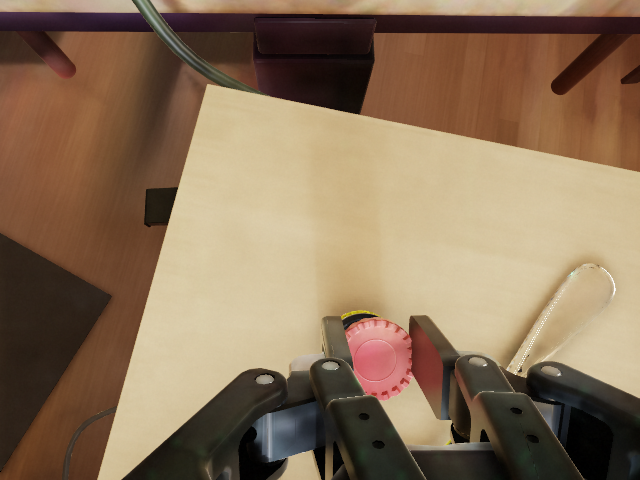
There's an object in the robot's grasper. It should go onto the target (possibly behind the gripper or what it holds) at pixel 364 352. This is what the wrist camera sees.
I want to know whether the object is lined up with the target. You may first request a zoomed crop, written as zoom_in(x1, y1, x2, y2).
zoom_in(280, 280, 460, 460)
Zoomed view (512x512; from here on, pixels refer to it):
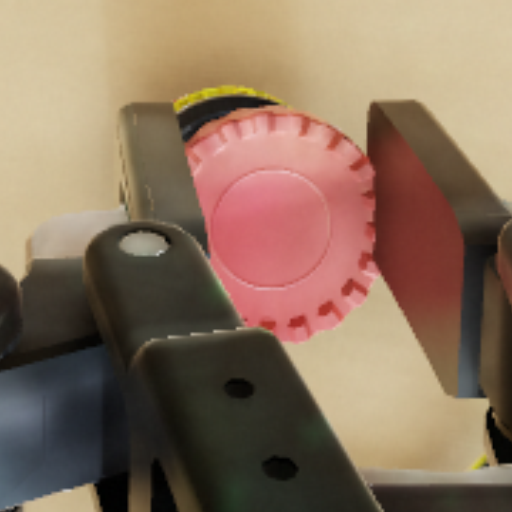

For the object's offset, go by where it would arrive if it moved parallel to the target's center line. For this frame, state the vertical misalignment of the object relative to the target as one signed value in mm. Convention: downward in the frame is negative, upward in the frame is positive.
-1.4 mm

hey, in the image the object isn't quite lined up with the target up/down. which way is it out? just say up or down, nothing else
down

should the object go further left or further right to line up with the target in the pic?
further left

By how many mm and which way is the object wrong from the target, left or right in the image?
2.5 mm right

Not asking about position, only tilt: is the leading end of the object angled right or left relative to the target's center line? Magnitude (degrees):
Left, 1 degree

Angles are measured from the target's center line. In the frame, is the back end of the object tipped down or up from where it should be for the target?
down

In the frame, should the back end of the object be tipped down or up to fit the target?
up
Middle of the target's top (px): [239, 205]
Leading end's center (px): [266, 218]
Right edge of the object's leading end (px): [381, 217]
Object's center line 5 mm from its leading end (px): [273, 231]
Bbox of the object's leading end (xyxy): [151, 104, 380, 332]
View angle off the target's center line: 9 degrees
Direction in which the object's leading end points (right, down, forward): [-0.06, -0.06, 1.00]

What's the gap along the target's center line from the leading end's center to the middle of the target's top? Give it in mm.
Can't tell exactly when looking along the axis: probably 0 to 15 mm. A side view would help.
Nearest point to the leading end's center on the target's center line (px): [248, 208]
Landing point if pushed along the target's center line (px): [257, 214]
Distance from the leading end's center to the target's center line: 2.8 mm
